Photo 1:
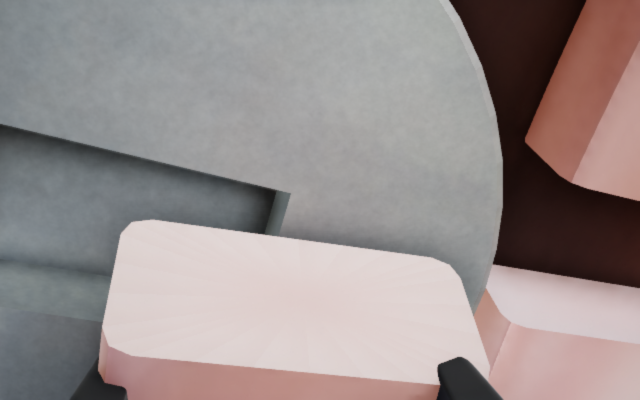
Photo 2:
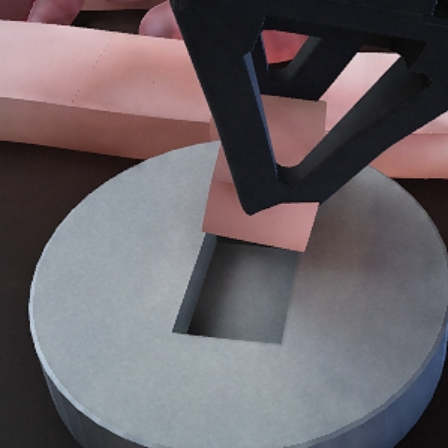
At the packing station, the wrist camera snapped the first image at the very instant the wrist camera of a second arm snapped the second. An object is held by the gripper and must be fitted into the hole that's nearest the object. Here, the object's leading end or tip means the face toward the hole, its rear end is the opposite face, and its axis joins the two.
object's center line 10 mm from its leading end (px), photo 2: [268, 163]
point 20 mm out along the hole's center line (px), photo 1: [87, 336]
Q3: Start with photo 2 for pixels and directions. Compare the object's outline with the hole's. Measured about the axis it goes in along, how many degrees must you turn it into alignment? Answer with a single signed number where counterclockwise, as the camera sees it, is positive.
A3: -4 degrees
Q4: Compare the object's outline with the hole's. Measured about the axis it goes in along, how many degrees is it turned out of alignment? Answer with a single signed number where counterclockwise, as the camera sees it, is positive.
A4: +4 degrees
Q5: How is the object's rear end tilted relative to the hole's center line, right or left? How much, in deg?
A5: 13° right
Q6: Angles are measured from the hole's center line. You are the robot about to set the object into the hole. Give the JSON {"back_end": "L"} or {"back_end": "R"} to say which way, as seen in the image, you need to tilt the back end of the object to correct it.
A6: {"back_end": "L"}
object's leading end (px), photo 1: [277, 310]
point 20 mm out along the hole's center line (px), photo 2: [237, 216]
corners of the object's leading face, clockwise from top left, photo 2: [222, 134], [314, 153], [302, 255], [200, 235]
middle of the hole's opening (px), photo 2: [243, 274]
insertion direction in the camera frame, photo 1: [-0.10, -0.43, 0.90]
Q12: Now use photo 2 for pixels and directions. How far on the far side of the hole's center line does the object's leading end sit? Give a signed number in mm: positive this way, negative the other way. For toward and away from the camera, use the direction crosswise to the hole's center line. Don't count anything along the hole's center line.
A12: 20.2
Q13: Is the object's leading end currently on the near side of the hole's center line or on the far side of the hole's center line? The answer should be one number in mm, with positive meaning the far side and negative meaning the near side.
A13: 20.2
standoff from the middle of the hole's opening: 7.6 mm
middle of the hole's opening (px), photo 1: [116, 243]
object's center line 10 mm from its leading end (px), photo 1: [280, 375]
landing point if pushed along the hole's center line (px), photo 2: [262, 213]
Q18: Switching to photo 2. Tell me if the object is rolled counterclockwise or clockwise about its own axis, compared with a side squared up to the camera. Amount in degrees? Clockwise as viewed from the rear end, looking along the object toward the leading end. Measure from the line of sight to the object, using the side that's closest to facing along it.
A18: 3° counterclockwise
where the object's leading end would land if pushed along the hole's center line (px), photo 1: [274, 278]
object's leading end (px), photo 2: [261, 192]
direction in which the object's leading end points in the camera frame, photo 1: [-0.08, -0.62, 0.78]
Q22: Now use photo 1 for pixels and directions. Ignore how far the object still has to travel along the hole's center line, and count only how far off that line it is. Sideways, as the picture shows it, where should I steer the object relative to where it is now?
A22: Further left
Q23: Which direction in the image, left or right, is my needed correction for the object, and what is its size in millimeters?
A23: Left, 20.8 mm
